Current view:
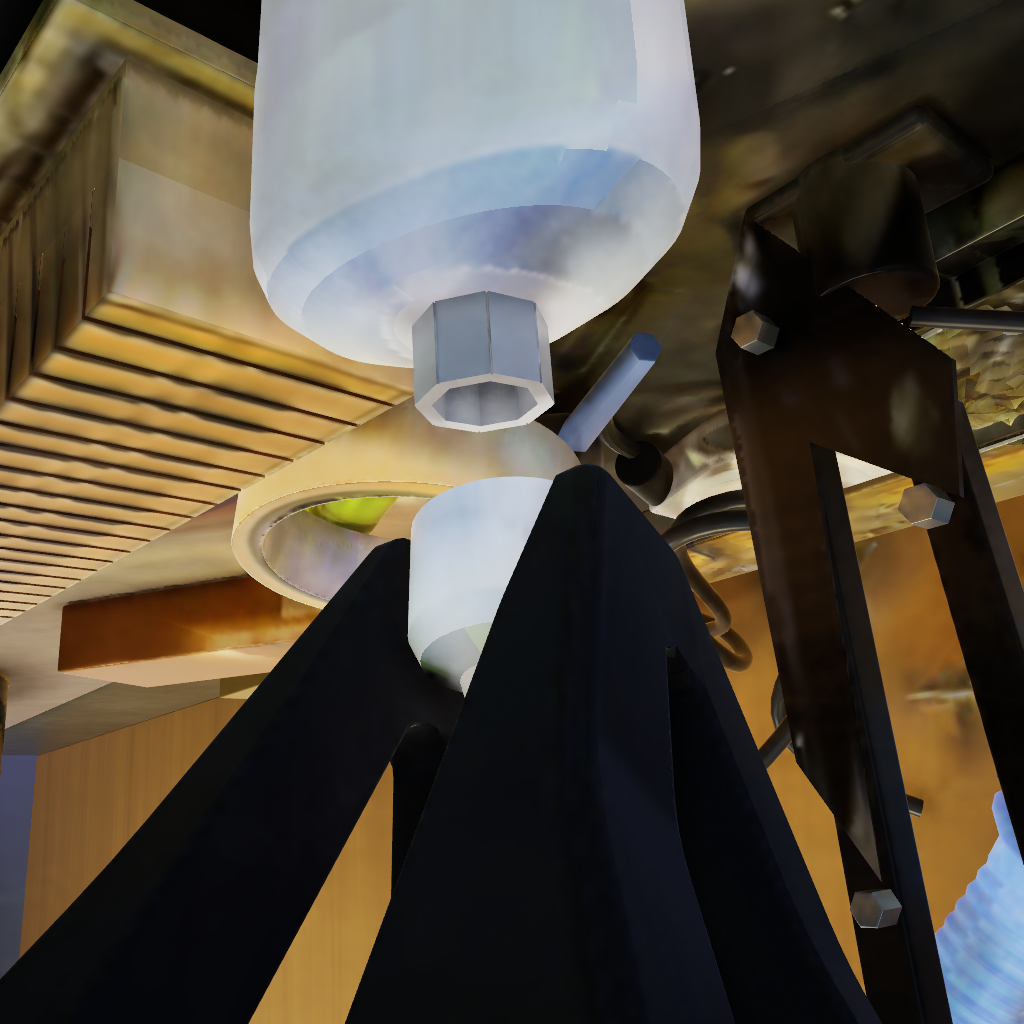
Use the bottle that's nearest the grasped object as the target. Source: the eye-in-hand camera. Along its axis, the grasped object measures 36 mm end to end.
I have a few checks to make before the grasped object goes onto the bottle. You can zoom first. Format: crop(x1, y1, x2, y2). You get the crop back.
crop(280, 280, 610, 610)
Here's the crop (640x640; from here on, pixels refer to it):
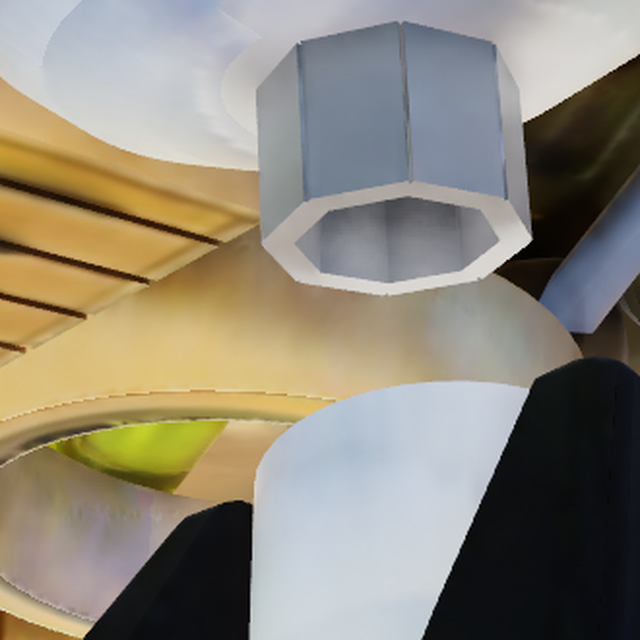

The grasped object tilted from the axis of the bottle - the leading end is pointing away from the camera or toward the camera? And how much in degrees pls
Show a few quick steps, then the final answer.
If it were straight, the grasped object would be seen about 73° from end-on
It's seen about 59° from end-on
Its rear end leans 73 - 59 = 14° toward the camera, so its leading end points away from the camera
Answer: away, 14°

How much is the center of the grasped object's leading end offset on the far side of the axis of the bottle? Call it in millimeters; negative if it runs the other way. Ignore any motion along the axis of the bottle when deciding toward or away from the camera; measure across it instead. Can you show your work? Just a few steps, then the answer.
Leading end at (447, 490), bottle at (397, 242)
Gap along the axis ≈ 12.7 mm
Pushed straight on, it lands at (430, 218)
Its miss has a component of 22.0 px toward the camera
Scale that way ≈ 9.29 px/mm
Offset = 22.0 / 9.29 = 2.4 mm
Answer: -2.4

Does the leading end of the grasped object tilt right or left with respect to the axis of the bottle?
right

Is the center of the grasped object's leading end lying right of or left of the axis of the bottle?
right

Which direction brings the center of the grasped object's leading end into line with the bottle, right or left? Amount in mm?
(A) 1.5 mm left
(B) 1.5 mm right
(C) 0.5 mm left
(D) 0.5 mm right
A

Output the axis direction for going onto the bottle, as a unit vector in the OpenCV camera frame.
[-0.06, -0.95, 0.31]

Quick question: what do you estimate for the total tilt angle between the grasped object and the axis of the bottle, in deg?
15°
